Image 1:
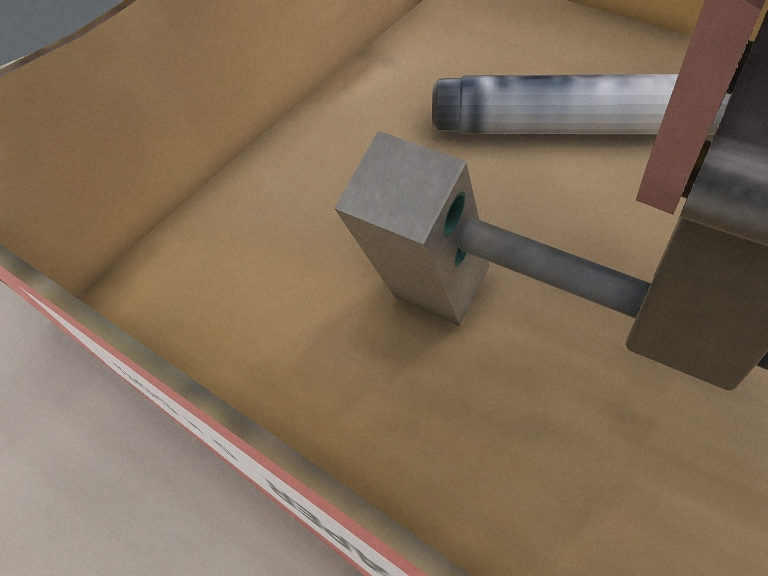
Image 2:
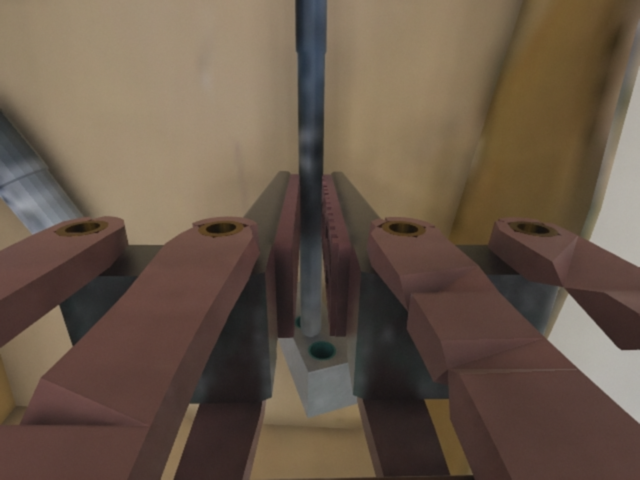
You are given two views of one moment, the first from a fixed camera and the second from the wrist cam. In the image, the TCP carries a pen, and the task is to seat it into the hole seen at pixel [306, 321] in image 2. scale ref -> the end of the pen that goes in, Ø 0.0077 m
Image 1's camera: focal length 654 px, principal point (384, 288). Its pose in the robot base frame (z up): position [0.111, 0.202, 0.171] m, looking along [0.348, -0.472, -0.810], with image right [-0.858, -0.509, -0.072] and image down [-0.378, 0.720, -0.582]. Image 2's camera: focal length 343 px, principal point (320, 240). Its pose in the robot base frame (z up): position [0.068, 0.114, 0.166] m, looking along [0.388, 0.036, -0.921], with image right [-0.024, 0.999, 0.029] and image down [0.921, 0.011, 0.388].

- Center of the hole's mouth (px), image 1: (464, 246)
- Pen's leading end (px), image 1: (464, 233)
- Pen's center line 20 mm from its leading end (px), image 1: (549, 265)
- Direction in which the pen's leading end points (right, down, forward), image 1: [-0.86, -0.37, 0.34]
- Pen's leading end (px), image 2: (310, 331)
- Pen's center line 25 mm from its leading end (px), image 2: (310, 273)
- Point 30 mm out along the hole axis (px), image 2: (307, 253)
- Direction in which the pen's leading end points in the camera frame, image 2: [-0.01, 0.92, 0.38]
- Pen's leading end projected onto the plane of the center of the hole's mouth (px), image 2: (310, 332)
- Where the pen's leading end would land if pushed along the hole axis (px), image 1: (462, 232)
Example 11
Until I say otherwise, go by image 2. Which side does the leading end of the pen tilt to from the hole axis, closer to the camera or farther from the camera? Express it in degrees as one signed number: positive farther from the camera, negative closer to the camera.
0
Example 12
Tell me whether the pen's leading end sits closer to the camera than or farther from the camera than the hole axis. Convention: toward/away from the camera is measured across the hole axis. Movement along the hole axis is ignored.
Closer
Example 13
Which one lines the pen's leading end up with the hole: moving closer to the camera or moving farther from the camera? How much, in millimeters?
6.7 mm farther
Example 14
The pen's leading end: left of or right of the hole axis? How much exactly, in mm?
1.6 mm right
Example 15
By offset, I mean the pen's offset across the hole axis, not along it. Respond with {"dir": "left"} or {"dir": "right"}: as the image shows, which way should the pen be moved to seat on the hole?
{"dir": "left"}
